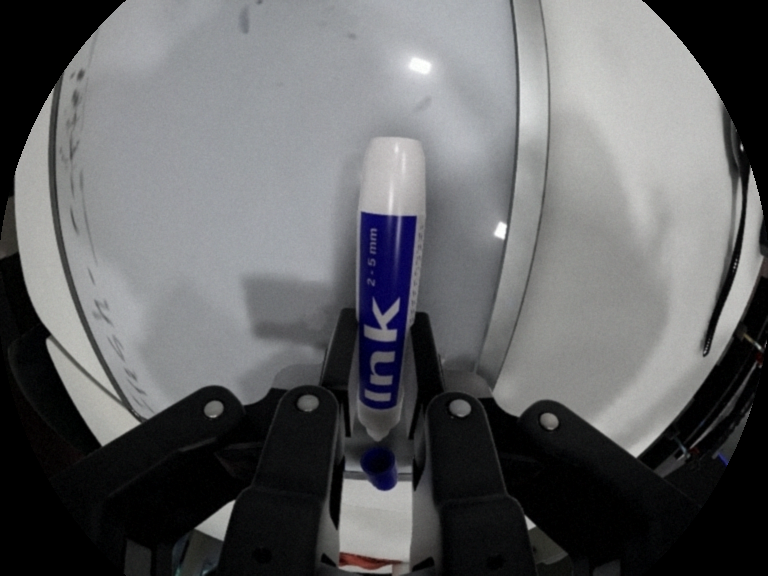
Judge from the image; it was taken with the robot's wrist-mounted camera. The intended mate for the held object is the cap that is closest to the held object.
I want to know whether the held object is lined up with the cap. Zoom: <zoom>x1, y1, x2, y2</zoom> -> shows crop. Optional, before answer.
<zoom>310, 390, 430, 510</zoom>
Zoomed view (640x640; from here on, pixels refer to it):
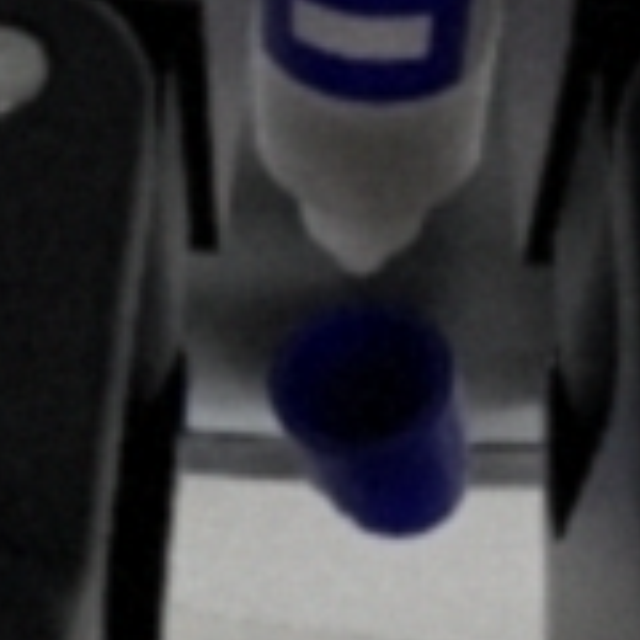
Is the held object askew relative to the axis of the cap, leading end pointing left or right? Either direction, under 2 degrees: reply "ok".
Left
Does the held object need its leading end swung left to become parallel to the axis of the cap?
No
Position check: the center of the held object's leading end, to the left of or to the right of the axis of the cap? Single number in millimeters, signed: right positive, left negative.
3.6
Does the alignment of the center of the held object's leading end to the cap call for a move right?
No
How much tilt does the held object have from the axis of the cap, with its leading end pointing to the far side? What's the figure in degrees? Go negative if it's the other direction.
4
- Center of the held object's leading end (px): (360, 255)
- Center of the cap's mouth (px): (360, 377)
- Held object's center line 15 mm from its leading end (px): (367, 156)
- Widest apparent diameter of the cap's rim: 154 px
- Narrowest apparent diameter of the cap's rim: 124 px
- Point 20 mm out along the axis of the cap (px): (322, 271)
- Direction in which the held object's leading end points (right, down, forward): [-0.05, 0.91, 0.42]
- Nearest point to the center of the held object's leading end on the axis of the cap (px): (319, 262)
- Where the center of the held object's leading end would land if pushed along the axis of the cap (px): (397, 370)
